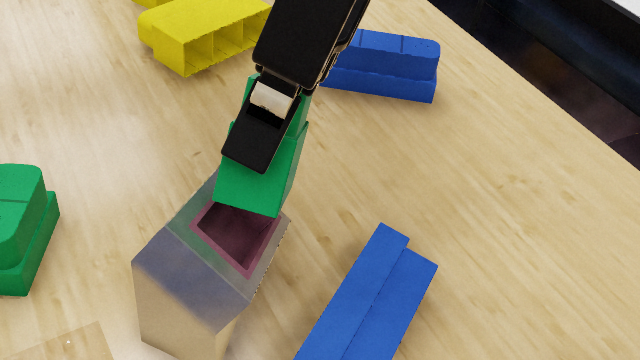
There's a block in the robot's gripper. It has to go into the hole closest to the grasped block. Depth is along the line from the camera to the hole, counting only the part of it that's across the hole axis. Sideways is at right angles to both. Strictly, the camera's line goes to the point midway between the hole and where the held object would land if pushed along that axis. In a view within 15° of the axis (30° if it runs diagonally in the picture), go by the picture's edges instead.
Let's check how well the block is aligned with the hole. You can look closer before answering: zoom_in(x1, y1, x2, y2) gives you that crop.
zoom_in(170, 120, 410, 360)
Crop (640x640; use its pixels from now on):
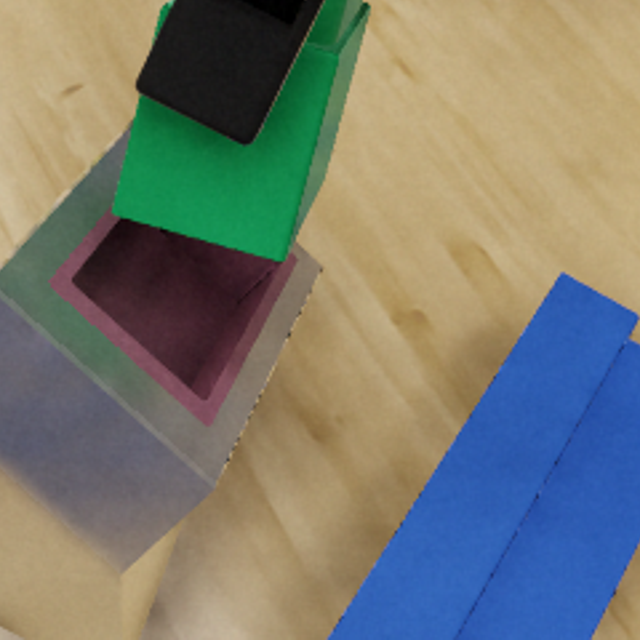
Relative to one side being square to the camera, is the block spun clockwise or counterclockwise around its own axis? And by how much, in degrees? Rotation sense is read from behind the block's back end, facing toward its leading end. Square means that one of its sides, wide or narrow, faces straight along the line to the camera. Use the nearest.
Clockwise, 6°
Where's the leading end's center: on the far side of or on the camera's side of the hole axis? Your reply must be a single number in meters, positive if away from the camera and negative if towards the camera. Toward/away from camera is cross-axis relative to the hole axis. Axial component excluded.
+0.002
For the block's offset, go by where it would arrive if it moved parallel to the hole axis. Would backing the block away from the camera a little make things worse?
Yes
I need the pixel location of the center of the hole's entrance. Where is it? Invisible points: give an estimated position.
(186, 269)
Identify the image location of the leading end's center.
(227, 194)
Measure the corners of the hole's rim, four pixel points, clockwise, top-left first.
(170, 155), (283, 260), (205, 403), (69, 281)
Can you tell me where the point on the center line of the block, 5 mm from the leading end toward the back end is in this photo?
(233, 170)
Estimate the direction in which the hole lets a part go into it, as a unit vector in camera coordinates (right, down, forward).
[-0.67, 0.65, 0.35]
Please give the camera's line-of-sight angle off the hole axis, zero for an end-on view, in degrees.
62°
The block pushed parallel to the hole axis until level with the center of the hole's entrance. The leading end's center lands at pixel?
(173, 249)
